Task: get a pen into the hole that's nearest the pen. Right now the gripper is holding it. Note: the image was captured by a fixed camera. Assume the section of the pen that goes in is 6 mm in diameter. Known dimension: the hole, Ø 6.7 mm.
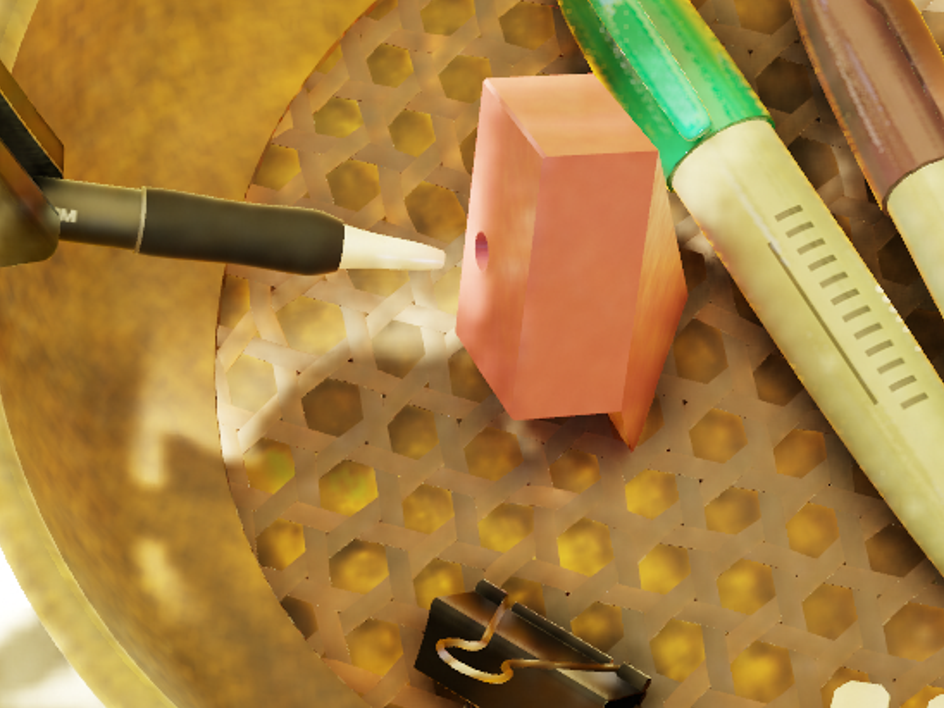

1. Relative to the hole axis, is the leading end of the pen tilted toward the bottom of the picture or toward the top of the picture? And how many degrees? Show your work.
Leading end at (443, 259)
50 mm back along its center line: (138, 220)
If it were straight, that would be at (142, 279)
The difference has a component of 59.3 px toward the top of the picture
At about 6.34 px/mm, that's 59.3 / 6.34 = 9.4 mm
Its back end leans asin(9.4 / 50) = 11° that way, so its leading end points toward the bottom of the picture
Answer: down, 11 degrees
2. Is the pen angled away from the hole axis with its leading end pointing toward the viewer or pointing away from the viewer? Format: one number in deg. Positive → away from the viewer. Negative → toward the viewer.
-6
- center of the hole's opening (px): (481, 251)
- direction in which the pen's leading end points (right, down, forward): [0.97, 0.12, 0.22]
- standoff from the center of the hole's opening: 7.3 mm
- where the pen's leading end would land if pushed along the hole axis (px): (485, 257)
